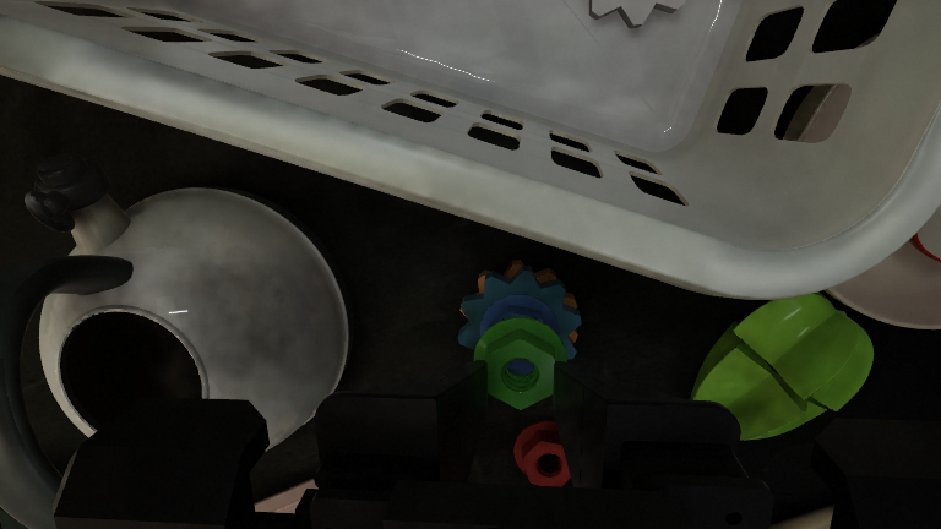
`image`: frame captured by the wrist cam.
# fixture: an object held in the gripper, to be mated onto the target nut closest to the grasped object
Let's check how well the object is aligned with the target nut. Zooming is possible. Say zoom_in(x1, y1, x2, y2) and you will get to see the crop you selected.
zoom_in(470, 250, 630, 410)
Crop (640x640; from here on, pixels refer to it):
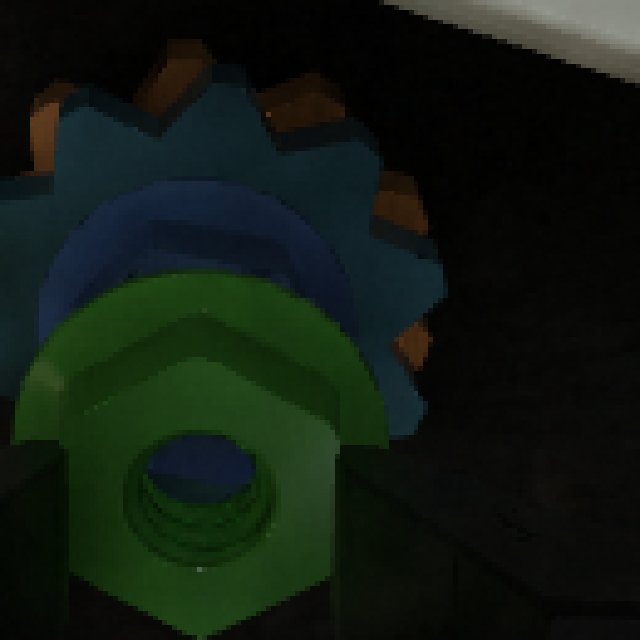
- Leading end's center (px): [199, 438]
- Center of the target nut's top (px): [196, 371]
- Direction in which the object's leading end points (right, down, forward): [0.09, -0.27, 0.96]
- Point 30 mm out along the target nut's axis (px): [198, 504]
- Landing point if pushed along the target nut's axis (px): [197, 345]
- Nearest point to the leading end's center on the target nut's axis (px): [197, 467]
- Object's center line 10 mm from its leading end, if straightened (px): [200, 486]
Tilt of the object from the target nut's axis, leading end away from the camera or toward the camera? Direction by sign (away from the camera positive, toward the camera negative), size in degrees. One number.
-1
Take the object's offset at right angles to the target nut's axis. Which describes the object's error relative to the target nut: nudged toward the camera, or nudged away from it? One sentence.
It's nudged toward the camera.
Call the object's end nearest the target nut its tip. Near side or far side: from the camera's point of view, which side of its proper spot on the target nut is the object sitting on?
Near side
